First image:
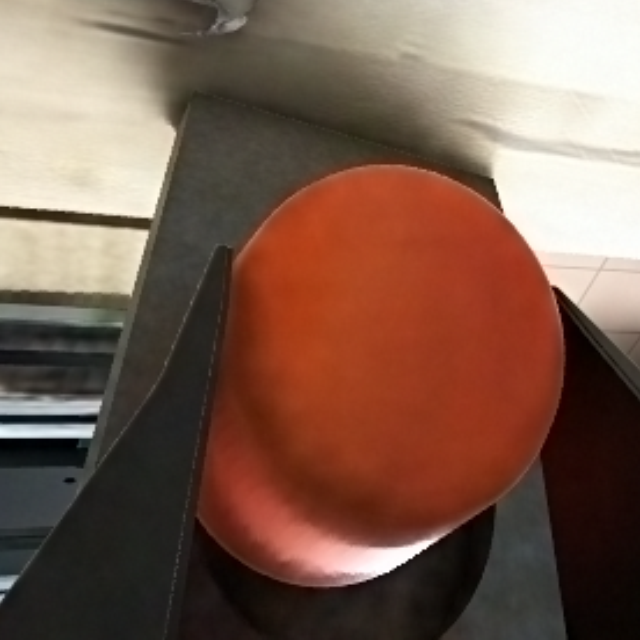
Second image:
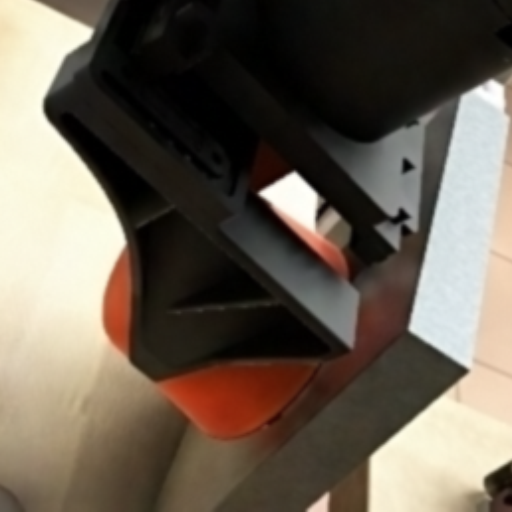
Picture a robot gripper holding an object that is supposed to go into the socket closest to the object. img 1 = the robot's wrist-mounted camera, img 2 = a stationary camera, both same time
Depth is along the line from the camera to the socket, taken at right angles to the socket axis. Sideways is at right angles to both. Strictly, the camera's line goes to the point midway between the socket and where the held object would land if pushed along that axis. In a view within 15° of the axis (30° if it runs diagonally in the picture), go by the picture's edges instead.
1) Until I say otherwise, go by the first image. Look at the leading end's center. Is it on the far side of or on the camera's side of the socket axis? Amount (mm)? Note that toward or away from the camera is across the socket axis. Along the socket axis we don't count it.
0.8 mm to the far side
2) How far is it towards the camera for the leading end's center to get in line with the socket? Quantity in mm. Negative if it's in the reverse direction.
0.8
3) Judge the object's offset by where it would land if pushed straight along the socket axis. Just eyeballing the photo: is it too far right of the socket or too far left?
It's too far left.
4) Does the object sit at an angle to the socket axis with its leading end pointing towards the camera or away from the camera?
away
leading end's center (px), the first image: [337, 380]
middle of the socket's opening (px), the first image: [353, 446]
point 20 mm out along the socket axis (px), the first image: [391, 401]
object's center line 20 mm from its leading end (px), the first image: [359, 350]
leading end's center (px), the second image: [269, 336]
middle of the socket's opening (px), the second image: [317, 323]
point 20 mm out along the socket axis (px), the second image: [267, 291]
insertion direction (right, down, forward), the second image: [0.82, 0.55, 0.16]
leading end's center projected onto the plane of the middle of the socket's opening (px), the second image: [298, 354]
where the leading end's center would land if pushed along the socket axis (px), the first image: [318, 405]
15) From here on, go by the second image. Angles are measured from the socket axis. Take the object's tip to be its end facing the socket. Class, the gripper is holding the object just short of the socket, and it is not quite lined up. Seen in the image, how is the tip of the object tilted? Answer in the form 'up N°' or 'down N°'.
down 2°
